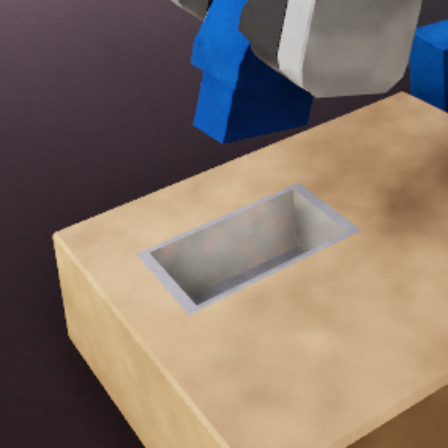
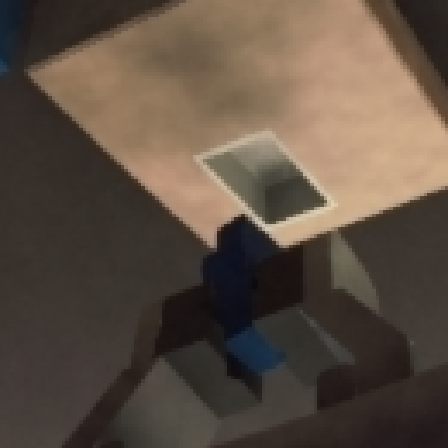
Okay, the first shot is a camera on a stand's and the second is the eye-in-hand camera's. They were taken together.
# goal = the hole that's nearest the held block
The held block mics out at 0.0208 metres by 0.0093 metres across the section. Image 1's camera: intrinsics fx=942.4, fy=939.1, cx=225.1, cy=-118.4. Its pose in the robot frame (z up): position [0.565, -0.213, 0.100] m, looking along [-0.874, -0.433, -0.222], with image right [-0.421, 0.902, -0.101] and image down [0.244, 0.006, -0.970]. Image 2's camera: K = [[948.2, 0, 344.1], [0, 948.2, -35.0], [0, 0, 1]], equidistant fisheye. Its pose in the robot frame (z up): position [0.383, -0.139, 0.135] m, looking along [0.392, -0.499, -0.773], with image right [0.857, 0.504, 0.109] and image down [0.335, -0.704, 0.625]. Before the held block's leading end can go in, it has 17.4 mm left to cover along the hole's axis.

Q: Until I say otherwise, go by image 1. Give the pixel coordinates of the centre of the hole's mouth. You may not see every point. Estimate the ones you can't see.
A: [249, 242]
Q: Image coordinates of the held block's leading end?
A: [251, 125]
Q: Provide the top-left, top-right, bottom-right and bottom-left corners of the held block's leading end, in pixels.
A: [191, 125], [277, 107], [308, 125], [222, 144]
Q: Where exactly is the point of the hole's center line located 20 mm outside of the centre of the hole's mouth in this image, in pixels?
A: [236, 116]
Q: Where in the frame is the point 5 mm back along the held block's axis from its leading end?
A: [258, 92]
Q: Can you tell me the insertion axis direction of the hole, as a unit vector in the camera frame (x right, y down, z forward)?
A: [0.10, 0.97, 0.22]
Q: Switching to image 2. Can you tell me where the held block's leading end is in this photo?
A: [262, 249]
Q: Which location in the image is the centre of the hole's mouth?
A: [267, 183]
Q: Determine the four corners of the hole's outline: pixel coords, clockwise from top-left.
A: [201, 160], [267, 133], [330, 203], [268, 226]
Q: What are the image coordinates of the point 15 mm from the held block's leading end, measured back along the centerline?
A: [261, 304]
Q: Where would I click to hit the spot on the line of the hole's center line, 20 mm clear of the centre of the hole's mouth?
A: [274, 267]
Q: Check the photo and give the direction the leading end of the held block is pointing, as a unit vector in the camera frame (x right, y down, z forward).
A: [-0.05, -0.38, 0.93]
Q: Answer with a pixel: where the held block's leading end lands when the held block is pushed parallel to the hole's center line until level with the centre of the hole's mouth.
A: [258, 176]
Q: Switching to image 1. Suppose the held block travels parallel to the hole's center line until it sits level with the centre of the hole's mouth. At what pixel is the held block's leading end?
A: [263, 232]
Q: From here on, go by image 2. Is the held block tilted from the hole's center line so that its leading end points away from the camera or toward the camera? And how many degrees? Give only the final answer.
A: Away, 17 degrees
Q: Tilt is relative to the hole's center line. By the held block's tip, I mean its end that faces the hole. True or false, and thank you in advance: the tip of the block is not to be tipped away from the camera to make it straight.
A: True
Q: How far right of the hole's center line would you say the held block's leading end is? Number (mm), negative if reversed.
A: -2
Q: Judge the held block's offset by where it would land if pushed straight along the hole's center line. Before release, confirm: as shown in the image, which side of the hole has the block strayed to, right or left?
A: Left
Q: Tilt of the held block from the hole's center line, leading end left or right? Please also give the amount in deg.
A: Right, 3 degrees
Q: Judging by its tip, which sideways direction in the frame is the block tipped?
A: Right
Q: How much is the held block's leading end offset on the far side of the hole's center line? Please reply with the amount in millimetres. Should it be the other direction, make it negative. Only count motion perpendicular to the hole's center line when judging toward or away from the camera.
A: -2
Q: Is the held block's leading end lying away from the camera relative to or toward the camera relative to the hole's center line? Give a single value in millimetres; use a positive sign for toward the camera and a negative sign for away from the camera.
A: 2
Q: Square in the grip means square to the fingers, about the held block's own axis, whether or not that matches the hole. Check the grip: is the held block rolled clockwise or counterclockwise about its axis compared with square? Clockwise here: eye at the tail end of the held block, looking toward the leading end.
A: Counterclockwise
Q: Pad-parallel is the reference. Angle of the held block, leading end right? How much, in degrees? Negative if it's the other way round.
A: 0
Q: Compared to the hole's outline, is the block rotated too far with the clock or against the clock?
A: against
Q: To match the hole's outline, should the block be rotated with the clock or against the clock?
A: with
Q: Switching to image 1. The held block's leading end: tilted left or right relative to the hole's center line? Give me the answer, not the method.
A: Left
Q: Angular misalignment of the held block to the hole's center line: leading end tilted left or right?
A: Left
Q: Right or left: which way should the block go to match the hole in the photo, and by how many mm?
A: Left, 2 mm
